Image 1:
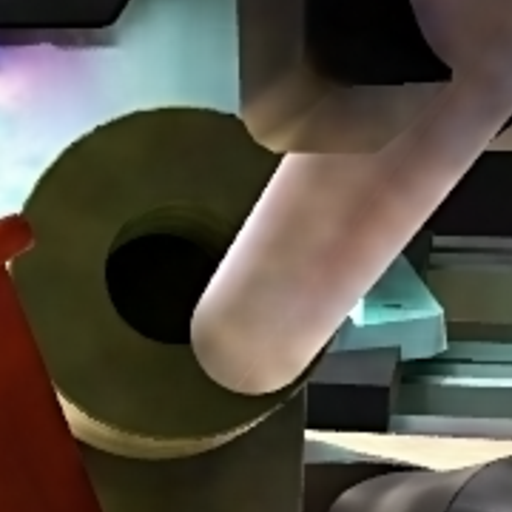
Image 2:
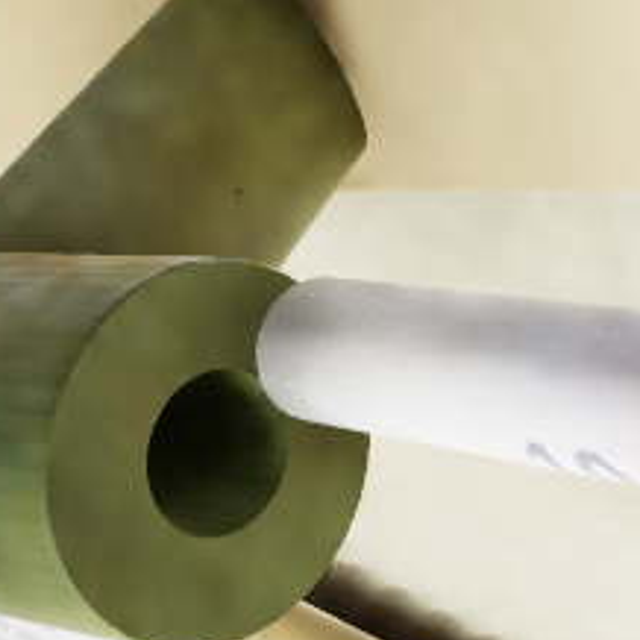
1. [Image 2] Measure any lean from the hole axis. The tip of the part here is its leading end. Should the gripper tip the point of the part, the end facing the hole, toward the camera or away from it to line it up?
Toward the camera
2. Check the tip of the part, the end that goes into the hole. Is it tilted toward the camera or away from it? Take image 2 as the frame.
Away from it
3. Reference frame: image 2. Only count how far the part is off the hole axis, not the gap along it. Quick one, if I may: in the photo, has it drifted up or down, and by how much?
Up, 7 mm
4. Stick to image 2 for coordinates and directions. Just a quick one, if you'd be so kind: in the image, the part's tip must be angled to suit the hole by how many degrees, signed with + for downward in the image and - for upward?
+3°
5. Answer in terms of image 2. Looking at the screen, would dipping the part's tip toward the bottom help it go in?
Yes
